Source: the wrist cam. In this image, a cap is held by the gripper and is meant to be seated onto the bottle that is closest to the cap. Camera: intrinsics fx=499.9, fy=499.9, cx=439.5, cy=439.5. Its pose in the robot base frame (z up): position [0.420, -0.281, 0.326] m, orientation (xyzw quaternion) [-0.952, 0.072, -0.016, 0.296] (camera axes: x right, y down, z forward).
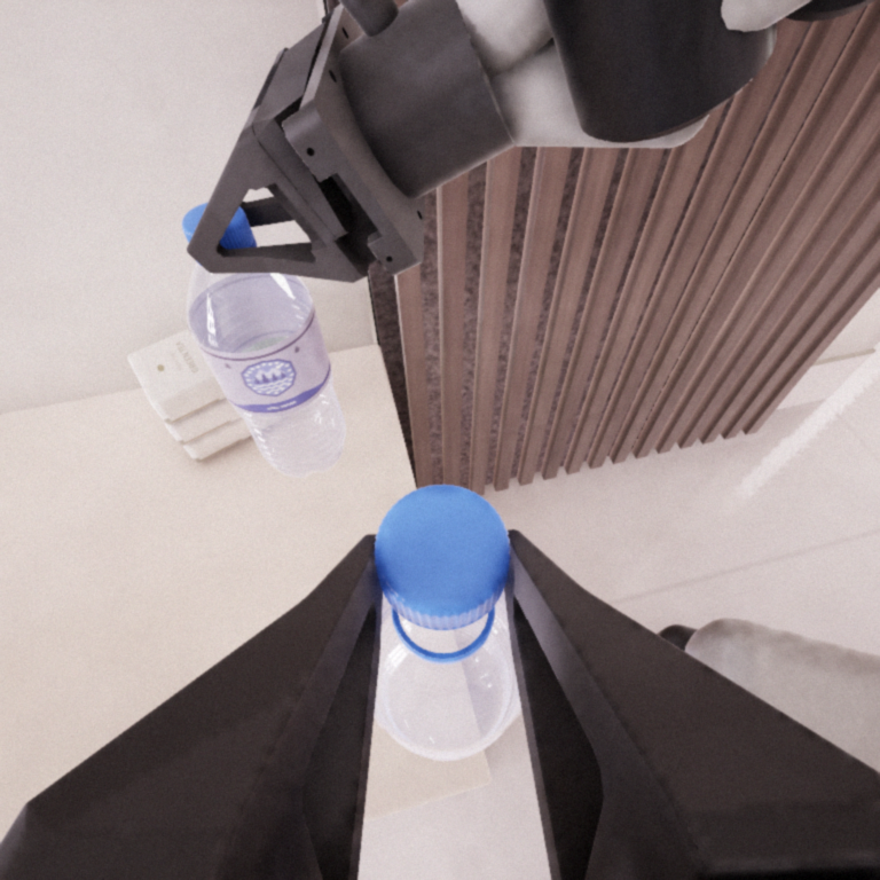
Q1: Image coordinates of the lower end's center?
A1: (442, 562)

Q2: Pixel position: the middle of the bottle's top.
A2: (442, 593)

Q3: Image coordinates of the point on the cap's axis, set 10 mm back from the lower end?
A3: (442, 548)

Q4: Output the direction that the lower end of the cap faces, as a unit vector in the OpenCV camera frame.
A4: [0.01, 0.51, 0.86]

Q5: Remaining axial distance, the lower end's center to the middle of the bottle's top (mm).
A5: 22.6 mm

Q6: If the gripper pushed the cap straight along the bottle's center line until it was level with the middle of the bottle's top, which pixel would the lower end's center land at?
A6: (443, 593)

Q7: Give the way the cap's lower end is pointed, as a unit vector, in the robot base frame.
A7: [0.01, 0.07, -1.00]

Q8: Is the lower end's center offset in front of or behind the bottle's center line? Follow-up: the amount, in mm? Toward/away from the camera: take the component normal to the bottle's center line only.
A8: in front, 0.1 mm

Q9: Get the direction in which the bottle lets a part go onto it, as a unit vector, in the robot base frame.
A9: [0.00, 0.00, -1.00]

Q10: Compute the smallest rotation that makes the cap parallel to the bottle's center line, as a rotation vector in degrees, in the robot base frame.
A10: [-4, 1, 0]

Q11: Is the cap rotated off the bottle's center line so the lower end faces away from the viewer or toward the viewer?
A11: away

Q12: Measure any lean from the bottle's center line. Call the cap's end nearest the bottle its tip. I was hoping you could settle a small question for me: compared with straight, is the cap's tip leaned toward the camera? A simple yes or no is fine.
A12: No

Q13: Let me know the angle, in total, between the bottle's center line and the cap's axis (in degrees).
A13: 3.9 deg
